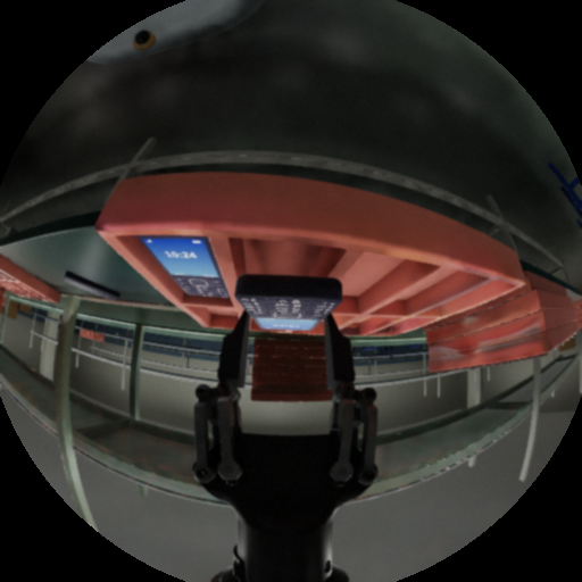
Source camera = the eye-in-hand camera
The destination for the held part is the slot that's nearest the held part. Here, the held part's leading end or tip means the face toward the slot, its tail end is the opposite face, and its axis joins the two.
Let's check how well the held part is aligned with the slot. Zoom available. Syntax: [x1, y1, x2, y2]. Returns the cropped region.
[130, 100, 400, 370]
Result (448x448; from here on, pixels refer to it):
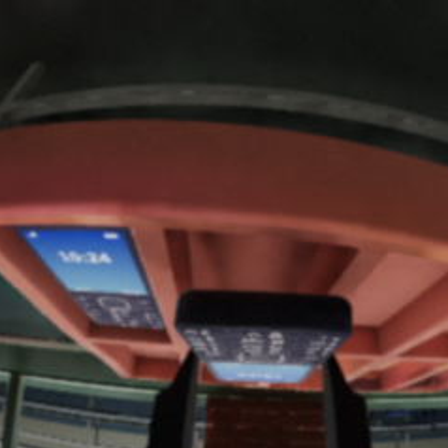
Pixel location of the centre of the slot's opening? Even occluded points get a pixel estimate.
(245, 313)
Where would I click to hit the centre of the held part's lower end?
(261, 338)
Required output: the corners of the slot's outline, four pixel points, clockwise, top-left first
(163, 228), (361, 247), (283, 351), (189, 345)
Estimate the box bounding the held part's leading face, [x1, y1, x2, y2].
[181, 284, 348, 363]
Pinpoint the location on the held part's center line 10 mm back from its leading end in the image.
(260, 359)
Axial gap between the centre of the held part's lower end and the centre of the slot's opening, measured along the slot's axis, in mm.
13.7 mm
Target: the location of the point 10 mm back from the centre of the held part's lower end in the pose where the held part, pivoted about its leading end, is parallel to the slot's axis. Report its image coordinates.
(260, 359)
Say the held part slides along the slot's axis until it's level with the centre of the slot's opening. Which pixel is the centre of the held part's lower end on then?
(262, 311)
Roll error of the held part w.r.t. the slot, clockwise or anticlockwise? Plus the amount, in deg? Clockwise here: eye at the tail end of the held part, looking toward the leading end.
Anticlockwise, 6°
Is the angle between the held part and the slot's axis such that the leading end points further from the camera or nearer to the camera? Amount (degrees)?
Nearer, 3°
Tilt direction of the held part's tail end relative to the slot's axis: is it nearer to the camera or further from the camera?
Further
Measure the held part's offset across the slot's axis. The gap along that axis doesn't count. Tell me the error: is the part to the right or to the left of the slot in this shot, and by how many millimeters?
To the right, 8.3 millimeters
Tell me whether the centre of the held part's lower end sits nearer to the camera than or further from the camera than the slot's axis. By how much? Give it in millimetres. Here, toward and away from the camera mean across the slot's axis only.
Hard to tell from this view: somewhere between 11.0 mm nearer and 1.0 mm further. A closer look or another angle would help.
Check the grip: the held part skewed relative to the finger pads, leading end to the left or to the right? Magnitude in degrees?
Right, 1°
